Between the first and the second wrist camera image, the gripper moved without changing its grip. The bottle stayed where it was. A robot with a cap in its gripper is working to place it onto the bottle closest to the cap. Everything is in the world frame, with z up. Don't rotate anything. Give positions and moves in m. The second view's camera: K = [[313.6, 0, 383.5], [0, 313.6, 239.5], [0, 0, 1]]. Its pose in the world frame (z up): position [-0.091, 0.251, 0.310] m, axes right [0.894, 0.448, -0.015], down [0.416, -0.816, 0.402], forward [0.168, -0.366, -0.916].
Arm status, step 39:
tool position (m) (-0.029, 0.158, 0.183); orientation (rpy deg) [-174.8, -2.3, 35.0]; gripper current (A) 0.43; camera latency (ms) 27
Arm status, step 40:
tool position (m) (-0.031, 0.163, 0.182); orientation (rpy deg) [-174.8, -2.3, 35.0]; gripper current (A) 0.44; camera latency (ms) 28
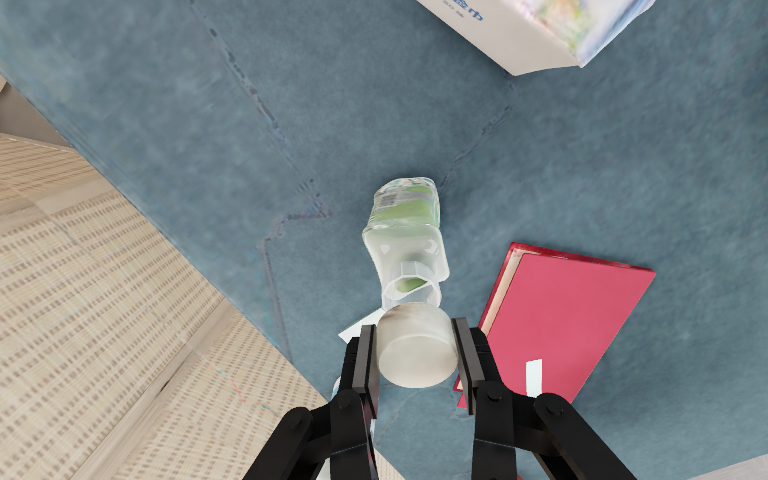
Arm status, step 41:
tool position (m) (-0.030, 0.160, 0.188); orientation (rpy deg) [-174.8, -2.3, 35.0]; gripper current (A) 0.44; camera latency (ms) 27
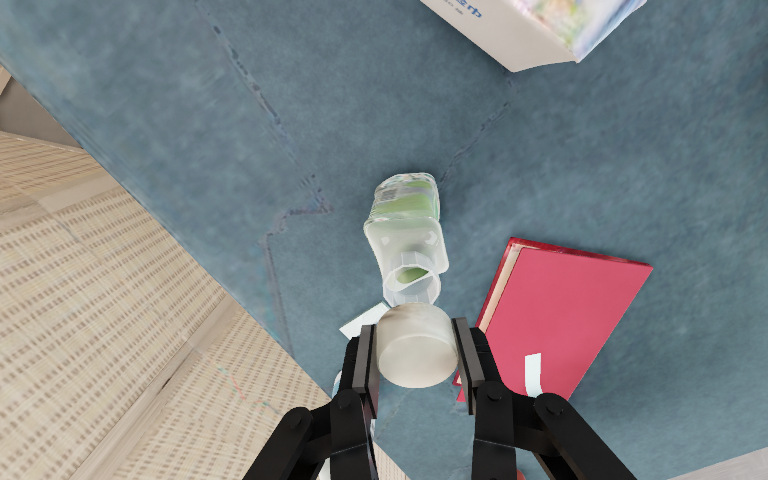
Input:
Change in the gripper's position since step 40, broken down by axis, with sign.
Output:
(0.001, -0.003, 0.006)

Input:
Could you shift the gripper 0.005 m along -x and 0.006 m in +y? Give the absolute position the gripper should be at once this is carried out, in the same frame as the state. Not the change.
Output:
(-0.035, 0.166, 0.188)
